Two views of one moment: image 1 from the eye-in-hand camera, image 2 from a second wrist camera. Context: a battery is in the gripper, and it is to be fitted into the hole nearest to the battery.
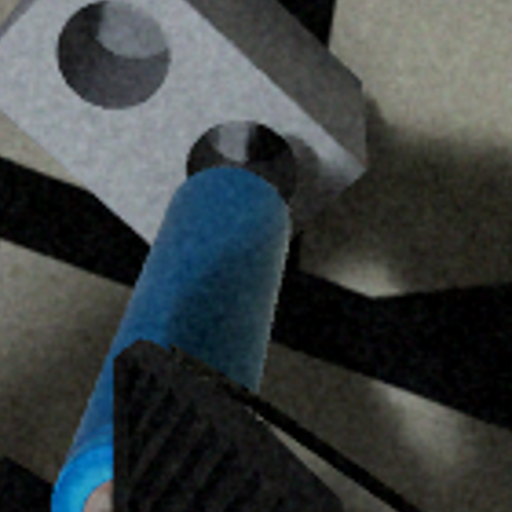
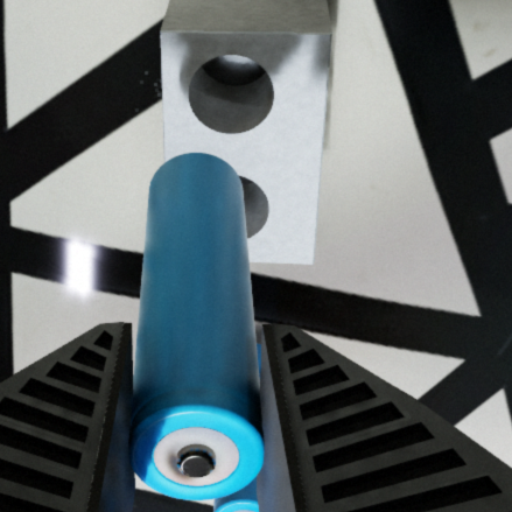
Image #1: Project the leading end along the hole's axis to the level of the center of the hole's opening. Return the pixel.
(242, 133)
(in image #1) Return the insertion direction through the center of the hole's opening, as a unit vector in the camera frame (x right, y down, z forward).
[0.06, -0.30, 0.95]
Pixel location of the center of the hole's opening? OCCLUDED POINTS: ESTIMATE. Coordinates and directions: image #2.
(231, 95)
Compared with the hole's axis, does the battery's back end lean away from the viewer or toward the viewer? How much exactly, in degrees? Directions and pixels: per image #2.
1° away
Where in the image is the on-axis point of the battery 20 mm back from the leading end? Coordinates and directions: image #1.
(207, 291)
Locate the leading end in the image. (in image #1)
(228, 222)
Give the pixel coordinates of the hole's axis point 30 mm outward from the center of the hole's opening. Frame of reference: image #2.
(224, 157)
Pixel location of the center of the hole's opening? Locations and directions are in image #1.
(241, 173)
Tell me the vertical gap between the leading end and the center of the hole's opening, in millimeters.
35
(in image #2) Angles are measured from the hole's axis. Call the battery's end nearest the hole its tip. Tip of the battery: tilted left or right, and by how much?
Left by 4°
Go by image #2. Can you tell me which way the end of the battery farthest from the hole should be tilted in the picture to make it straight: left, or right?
Left
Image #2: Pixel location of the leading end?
(195, 191)
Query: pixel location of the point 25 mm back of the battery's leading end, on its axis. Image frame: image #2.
(196, 268)
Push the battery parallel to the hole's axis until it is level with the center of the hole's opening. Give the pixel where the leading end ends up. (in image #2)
(207, 114)
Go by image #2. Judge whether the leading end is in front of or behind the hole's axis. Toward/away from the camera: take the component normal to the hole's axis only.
Behind
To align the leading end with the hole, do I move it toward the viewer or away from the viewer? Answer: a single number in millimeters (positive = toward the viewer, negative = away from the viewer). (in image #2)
5
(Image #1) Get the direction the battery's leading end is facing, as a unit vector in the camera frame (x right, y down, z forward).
[0.13, -0.33, 0.94]
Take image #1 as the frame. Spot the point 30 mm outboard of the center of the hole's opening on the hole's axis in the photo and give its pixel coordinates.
(229, 251)
